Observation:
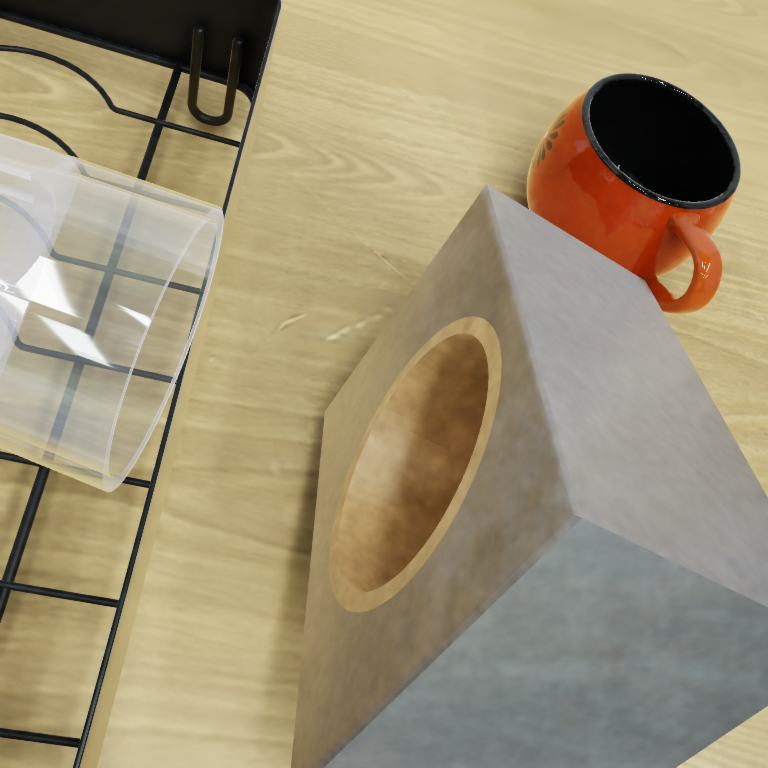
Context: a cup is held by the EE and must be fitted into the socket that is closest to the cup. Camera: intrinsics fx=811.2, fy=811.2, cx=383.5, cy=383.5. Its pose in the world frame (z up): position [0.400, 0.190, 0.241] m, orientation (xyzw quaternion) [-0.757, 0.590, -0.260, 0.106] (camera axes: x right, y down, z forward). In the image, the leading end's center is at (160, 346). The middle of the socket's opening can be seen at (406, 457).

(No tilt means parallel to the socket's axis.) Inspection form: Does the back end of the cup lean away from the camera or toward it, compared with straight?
The back end leans 6° toward the camera.
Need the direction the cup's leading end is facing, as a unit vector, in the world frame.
[0.06, -0.96, -0.27]
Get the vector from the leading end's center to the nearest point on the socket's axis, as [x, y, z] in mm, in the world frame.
[0.7, -0.2, 0.5]
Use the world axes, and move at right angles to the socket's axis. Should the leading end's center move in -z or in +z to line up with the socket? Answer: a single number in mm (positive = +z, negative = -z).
0
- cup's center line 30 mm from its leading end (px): (15, 291)
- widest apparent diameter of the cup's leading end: 306 px
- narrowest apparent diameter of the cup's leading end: 47 px
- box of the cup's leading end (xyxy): [104, 206, 224, 492]
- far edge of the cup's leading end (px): (142, 339)
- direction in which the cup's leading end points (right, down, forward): [0.85, 0.34, 0.40]
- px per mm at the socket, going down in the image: 4.3
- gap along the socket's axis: 61 mm
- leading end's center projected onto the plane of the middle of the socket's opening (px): (404, 461)
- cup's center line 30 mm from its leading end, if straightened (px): (21, 281)
